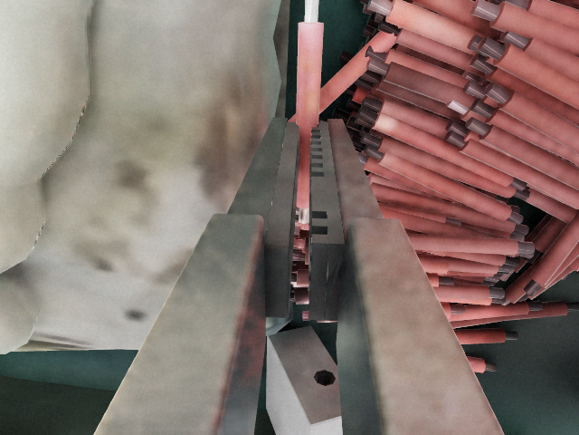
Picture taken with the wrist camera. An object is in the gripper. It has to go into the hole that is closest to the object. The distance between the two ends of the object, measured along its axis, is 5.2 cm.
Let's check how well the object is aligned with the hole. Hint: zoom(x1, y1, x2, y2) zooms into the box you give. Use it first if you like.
zoom(140, 50, 500, 410)
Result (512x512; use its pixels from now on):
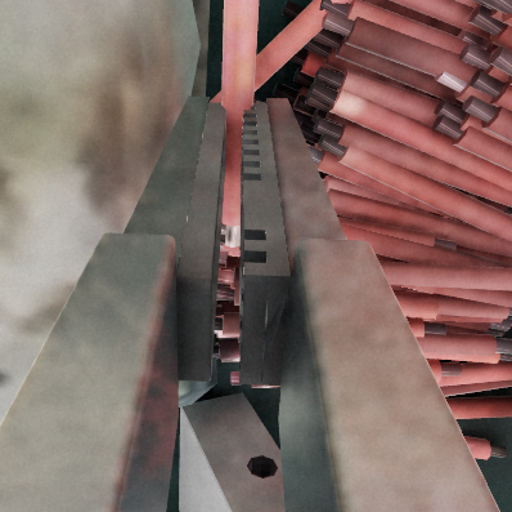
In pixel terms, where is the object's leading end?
[232, 245]
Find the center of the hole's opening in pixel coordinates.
[262, 466]
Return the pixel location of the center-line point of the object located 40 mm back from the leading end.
[241, 12]
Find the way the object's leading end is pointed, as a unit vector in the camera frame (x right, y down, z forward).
[-0.01, 0.87, 0.49]
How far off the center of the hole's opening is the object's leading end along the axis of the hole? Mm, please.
53 mm
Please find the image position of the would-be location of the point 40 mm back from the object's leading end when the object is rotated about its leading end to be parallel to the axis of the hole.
[244, 10]
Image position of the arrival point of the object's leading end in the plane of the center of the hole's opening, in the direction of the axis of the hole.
[221, 470]
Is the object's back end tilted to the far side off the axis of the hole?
no
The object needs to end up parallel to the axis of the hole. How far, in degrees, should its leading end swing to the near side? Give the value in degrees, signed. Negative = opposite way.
+7
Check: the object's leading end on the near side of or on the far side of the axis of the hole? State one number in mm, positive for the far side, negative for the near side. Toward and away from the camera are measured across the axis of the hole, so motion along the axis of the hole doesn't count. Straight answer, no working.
-2
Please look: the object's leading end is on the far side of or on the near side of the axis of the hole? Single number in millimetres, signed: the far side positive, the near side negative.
-2
